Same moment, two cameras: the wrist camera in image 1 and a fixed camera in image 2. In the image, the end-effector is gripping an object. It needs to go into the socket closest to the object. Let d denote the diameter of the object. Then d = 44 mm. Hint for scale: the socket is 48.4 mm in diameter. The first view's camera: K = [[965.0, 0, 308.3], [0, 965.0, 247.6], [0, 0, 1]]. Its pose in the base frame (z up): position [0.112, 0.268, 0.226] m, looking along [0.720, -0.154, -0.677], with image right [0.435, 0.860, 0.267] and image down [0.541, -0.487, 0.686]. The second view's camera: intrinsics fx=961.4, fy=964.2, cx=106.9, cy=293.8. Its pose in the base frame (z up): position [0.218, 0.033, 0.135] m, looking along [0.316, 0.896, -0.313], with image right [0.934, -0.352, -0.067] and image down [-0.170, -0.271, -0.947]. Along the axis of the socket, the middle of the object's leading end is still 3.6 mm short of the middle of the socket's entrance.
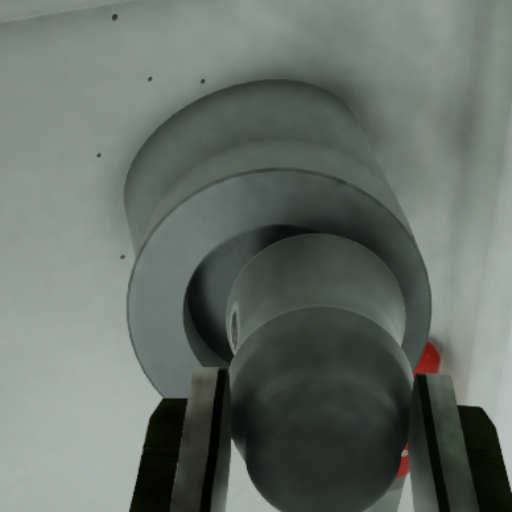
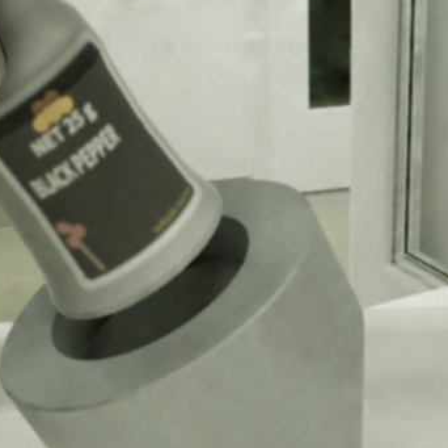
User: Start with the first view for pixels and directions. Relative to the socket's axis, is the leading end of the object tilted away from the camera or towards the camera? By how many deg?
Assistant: 4° away
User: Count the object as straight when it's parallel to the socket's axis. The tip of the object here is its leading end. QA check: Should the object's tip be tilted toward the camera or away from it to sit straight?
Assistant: The tip should be tilted 4° toward the camera.
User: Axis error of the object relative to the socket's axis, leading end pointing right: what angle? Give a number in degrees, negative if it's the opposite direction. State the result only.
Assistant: 1
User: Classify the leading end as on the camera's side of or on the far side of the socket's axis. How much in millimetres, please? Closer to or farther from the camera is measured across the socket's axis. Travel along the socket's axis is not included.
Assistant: 0.5 mm to the camera's side
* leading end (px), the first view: [315, 317]
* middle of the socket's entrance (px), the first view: [279, 315]
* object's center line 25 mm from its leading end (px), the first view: [317, 358]
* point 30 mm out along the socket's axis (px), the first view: [280, 372]
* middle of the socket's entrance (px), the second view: [146, 283]
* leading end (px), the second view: [138, 252]
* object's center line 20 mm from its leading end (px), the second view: [88, 182]
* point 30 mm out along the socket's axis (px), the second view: [76, 170]
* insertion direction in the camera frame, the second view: [0.49, 0.76, 0.42]
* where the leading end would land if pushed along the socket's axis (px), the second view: [146, 264]
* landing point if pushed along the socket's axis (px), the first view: [315, 311]
